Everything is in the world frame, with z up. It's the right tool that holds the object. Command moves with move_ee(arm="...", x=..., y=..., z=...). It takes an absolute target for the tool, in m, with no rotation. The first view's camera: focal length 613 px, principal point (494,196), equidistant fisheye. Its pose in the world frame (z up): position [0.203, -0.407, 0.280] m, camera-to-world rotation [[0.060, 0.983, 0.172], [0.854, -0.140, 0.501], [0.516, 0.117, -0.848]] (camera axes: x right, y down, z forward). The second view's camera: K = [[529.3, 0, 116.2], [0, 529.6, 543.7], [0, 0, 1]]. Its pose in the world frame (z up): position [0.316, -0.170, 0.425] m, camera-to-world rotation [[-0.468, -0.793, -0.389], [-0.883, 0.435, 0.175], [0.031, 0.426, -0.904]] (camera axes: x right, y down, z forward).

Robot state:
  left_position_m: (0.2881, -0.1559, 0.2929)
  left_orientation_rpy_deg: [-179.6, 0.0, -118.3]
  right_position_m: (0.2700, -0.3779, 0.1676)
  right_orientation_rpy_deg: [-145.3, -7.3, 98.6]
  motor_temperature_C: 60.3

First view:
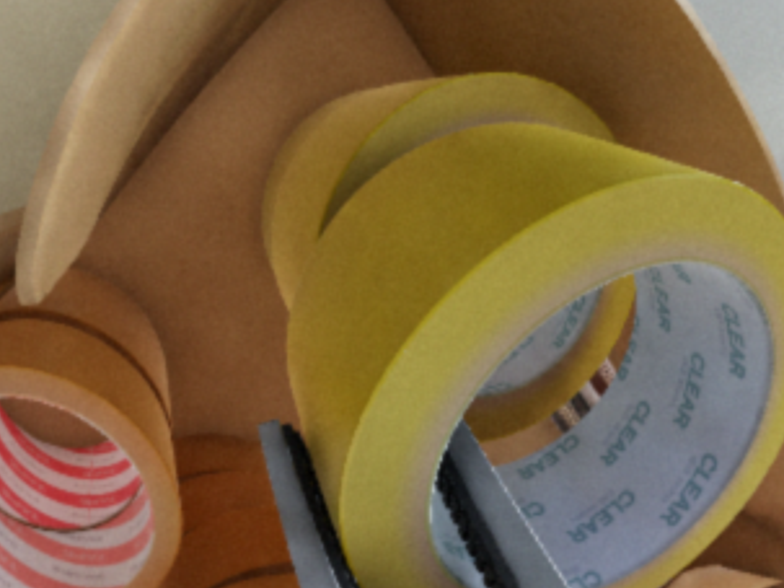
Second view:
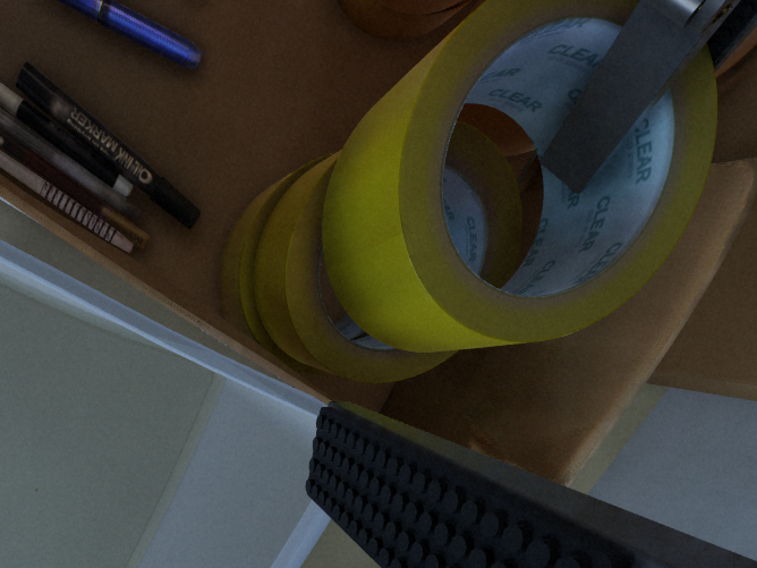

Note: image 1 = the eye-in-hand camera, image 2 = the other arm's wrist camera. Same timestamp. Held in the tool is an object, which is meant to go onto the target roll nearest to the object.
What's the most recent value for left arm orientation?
[-179.6, 0.0, -118.3]
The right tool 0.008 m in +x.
move_ee(arm="right", x=0.2780, y=-0.3779, z=0.1676)
